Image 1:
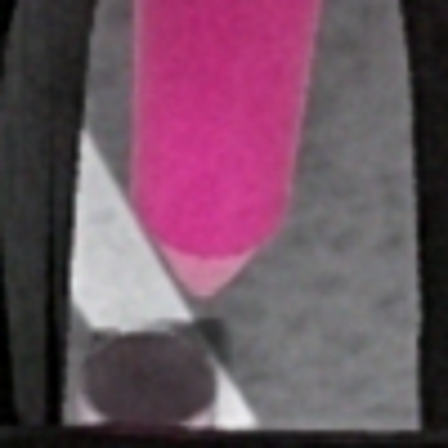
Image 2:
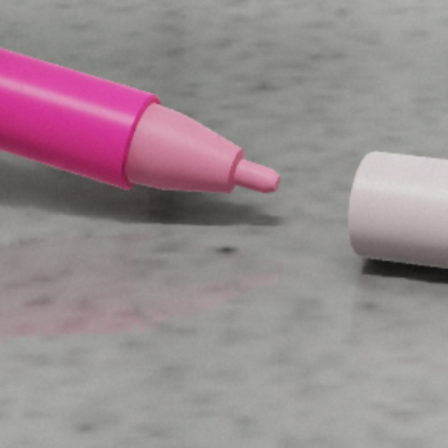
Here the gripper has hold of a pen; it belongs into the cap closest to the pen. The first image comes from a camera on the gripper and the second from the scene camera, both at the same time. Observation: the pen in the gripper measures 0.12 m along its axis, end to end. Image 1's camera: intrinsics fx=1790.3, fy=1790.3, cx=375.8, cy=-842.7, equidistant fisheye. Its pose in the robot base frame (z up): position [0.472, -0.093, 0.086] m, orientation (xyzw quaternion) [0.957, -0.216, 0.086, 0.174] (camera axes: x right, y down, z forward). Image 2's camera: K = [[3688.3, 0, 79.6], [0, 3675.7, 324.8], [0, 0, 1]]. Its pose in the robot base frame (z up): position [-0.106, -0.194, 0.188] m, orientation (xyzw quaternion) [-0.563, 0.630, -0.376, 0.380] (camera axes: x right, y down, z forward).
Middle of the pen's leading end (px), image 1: (201, 286)
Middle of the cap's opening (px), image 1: (147, 381)
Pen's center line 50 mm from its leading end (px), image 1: (222, 52)
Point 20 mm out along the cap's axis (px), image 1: (149, 283)
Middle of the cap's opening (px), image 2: (366, 204)
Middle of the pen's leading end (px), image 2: (277, 184)
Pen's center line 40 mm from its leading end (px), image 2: (41, 111)
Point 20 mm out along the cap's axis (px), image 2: (243, 189)
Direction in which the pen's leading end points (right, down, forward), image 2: [0.91, 0.30, -0.27]
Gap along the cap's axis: 16.9 mm
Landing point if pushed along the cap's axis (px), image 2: (380, 196)
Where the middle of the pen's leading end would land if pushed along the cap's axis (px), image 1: (197, 368)

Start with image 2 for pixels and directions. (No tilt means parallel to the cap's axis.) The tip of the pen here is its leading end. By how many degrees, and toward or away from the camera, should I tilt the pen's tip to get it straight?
6.5 degrees, toward the camera.

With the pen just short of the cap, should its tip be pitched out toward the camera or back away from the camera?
Out toward the camera

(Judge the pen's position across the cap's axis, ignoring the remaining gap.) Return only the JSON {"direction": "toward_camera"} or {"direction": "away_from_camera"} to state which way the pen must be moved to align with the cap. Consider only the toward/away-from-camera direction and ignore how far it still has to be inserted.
{"direction": "toward_camera"}

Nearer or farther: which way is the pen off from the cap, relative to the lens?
Farther

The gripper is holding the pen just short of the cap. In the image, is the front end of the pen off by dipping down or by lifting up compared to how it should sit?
down

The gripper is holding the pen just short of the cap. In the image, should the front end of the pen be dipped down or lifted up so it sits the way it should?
up

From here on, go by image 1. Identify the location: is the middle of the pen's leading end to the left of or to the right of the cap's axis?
Right
